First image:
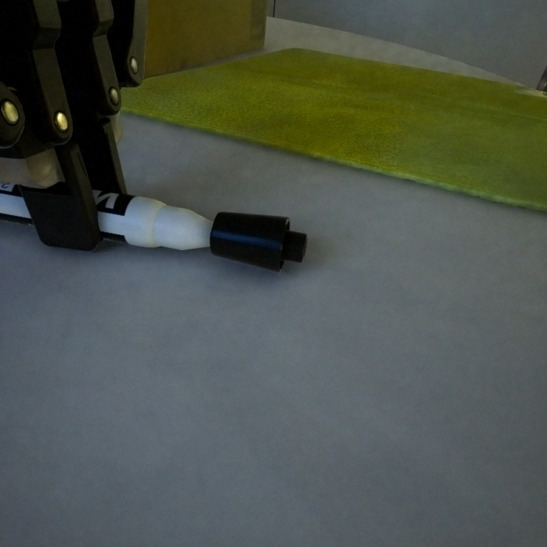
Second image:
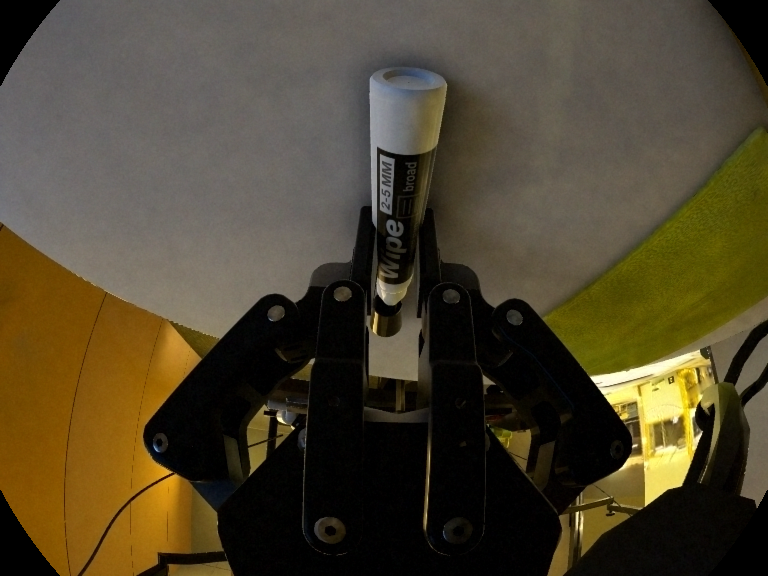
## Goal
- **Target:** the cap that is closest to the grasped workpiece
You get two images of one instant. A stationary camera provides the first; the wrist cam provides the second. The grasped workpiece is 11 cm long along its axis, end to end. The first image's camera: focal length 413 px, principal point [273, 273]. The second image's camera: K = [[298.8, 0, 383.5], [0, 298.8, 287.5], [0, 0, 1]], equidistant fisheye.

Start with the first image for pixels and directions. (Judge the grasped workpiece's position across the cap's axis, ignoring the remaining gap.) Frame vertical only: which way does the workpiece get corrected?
Toward the top

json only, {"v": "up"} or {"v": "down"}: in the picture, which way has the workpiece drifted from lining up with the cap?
{"v": "down"}

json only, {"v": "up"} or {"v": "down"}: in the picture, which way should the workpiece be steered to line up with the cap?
{"v": "up"}

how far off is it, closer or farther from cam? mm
farther, 2 mm

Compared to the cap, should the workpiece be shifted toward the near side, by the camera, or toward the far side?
Toward the near side, 2 mm.

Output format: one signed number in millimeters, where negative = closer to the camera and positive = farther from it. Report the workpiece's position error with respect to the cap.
2
